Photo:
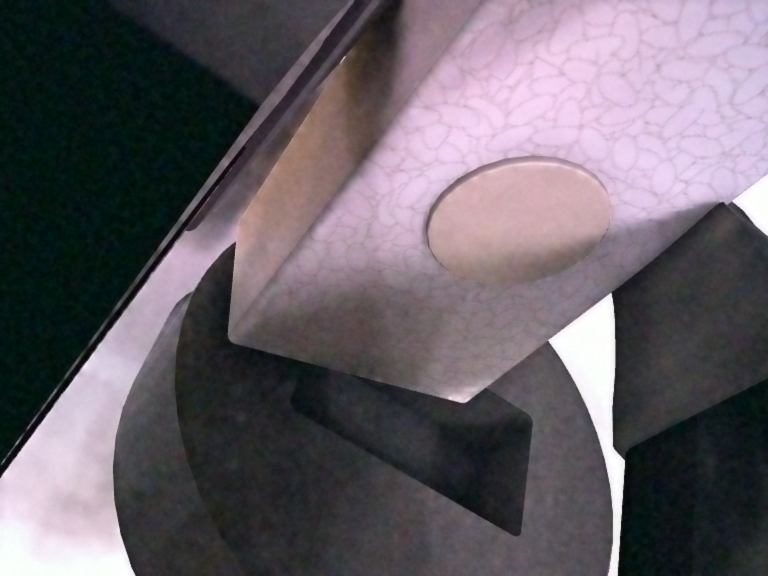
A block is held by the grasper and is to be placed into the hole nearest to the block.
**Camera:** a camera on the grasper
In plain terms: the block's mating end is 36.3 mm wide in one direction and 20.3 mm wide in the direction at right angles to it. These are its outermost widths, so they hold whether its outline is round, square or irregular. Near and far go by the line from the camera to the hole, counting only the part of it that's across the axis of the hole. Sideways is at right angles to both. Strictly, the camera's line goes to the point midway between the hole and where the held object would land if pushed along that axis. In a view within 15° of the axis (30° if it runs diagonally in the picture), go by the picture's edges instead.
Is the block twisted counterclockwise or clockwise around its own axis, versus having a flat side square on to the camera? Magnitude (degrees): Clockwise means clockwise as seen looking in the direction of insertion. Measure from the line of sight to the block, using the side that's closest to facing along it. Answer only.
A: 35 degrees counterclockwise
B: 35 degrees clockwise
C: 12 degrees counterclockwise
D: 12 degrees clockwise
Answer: A
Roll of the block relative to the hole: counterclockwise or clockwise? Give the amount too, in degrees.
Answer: counterclockwise, 19 degrees
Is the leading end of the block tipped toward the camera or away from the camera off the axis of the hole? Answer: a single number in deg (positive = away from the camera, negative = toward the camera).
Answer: 1
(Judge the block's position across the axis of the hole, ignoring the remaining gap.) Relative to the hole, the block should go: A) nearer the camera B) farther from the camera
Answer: B
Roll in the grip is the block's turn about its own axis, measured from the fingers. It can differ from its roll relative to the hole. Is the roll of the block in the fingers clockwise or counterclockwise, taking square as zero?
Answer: counterclockwise
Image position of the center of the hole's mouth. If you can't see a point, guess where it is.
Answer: (423, 412)
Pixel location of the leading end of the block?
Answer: (352, 316)
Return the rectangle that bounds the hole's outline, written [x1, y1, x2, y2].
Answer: [287, 292, 533, 539]
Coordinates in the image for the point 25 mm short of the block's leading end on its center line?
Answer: (453, 208)
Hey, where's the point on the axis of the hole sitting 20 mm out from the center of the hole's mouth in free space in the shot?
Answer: (511, 342)
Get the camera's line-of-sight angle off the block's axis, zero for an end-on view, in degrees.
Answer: 45 degrees
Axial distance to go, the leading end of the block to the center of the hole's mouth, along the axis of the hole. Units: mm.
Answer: 4 mm
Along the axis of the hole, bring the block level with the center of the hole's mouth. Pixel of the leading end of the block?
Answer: (338, 330)
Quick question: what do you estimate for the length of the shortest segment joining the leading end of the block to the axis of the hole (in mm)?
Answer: 17 mm
